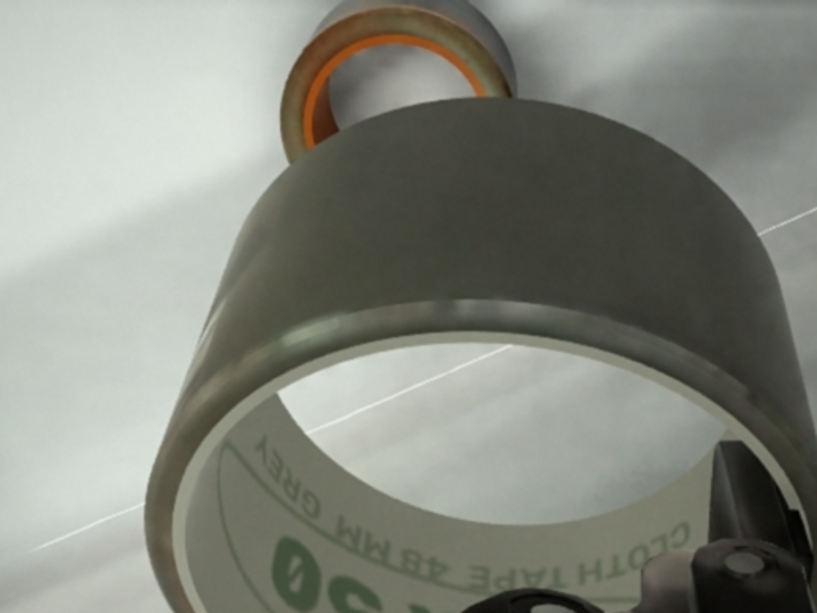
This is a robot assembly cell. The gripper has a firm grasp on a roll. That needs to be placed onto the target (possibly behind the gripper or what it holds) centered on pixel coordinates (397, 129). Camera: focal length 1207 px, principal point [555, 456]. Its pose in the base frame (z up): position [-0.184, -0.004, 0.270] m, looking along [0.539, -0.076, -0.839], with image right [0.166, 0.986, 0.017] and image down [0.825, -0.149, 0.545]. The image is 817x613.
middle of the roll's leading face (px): [507, 353]
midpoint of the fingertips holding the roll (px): [789, 510]
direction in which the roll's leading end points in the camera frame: [0.00, -0.67, 0.74]
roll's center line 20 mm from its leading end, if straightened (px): [505, 420]
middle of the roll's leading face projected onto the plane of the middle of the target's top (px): [513, 183]
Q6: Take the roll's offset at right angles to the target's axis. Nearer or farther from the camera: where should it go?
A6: nearer
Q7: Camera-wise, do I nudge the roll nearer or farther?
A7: nearer
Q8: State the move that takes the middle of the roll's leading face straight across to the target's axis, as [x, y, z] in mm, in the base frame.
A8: [-15.1, -21.0, 0.0]
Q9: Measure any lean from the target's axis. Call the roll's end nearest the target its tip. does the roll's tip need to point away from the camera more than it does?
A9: yes
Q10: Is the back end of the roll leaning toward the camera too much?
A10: No
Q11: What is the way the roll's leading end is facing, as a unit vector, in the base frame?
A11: [-0.16, 0.04, -0.99]
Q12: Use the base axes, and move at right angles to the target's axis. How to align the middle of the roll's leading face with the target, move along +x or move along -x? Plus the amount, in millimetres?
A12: 15 mm -x
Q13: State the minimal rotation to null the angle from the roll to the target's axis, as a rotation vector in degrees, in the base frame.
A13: [-3, -9, 0]
